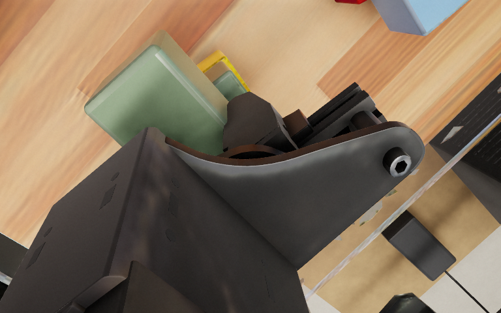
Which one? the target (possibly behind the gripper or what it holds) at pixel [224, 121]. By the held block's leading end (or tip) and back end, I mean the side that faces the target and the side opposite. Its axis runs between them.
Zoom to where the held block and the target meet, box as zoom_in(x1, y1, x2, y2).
zoom_in(40, 0, 350, 310)
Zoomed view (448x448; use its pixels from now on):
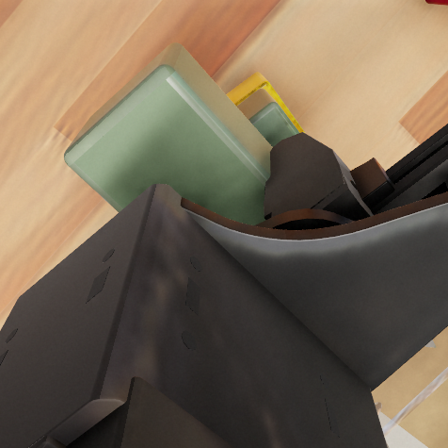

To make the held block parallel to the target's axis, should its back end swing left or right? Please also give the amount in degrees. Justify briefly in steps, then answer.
Leading end at (252, 206)
10 mm back along its center line: (252, 223)
If it were straight, that would be at (256, 219)
The difference has a component of 4.5 px left
At about 4.0 px/mm, that's 4.5 / 4.0 = 1.1 mm
Its back end leans asin(1.1 / 10) = 6° that way, so its leading end points right
So: 6° right

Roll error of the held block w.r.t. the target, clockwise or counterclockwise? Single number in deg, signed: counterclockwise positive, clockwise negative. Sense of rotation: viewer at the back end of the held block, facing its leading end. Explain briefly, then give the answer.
Across its leading end, its midline runs from (210, 240) to (296, 172)
Matched to the target, that would run from (210, 240) to (295, 172)
So it's rolled about 0°
So: 0

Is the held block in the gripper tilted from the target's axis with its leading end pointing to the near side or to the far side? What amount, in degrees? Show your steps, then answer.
Leading end at (252, 206)
10 mm back along its center line: (252, 223)
If it were straight, that would be at (256, 219)
The difference has a component of 2.5 px to the far side
At about 3.74 px/mm, that's 2.5 / 3.74 = 0.7 mm
Its back end leans asin(0.7 / 10) = 4° that way, so its leading end points to the near side
So: 4° to the near side

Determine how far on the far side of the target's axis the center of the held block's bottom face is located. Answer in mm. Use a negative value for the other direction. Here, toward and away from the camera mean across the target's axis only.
4.1

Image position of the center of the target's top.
(266, 175)

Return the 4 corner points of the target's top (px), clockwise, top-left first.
(189, 172), (272, 98), (340, 178), (261, 246)

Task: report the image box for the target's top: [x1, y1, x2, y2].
[189, 98, 340, 246]

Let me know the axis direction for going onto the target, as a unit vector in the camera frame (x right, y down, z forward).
[-0.18, -0.35, 0.92]

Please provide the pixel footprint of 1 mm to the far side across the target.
3.5

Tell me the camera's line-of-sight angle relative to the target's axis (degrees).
17

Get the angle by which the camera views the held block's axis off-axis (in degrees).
25

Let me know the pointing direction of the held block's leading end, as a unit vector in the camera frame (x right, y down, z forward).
[-0.09, -0.44, 0.89]

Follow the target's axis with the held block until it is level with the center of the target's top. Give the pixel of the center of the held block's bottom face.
(249, 197)
